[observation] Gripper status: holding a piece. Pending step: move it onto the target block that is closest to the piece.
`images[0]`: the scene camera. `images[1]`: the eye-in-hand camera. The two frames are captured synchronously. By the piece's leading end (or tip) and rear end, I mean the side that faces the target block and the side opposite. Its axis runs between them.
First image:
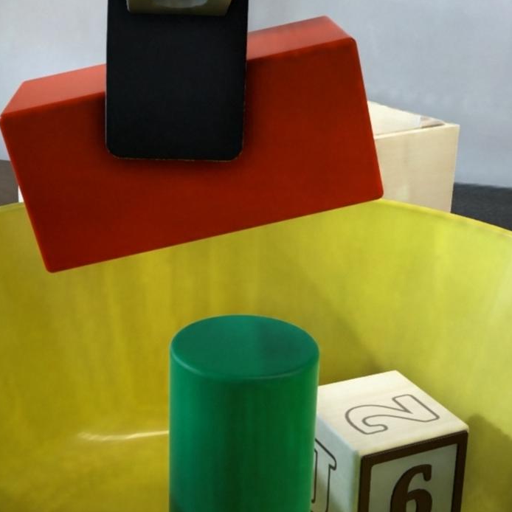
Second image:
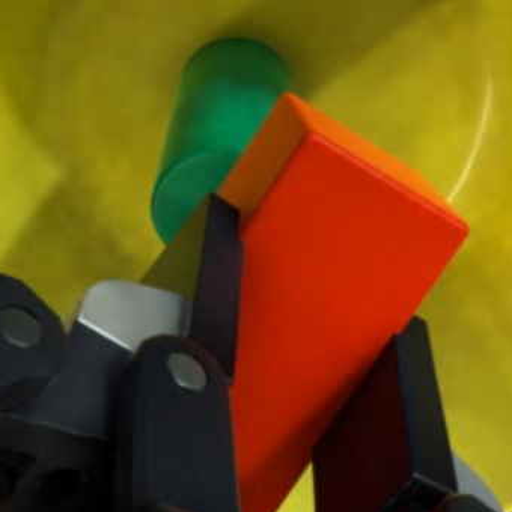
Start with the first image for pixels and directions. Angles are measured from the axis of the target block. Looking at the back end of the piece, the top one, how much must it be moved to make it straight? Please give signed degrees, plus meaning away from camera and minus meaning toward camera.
+2°

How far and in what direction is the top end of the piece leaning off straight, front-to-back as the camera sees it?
2° toward the camera

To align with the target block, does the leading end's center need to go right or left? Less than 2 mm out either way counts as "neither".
right

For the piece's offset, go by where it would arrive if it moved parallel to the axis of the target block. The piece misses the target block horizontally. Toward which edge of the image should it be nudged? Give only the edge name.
right

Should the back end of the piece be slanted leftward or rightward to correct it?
It should be slanted rightward.

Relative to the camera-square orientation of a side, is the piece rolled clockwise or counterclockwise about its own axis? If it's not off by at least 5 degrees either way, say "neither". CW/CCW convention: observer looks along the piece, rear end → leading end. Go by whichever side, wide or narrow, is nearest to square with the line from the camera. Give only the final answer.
neither

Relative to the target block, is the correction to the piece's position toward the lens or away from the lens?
Toward the lens
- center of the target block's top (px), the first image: (245, 343)
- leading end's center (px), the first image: (215, 213)
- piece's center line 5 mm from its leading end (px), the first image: (209, 188)
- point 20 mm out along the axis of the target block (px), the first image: (250, 244)
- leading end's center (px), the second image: (258, 275)
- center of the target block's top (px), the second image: (222, 213)
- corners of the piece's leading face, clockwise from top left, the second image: (283, 87), (422, 173), (234, 449), (94, 376)
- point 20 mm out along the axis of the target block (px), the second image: (216, 272)
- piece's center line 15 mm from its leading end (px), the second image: (268, 311)
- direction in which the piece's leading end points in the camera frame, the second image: [-0.12, -0.21, 0.97]
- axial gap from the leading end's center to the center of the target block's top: 24 mm
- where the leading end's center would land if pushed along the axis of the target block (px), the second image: (261, 201)
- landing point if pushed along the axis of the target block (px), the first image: (211, 332)

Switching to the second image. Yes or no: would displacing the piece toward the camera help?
No

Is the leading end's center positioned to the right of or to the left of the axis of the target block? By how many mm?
right, 7 mm
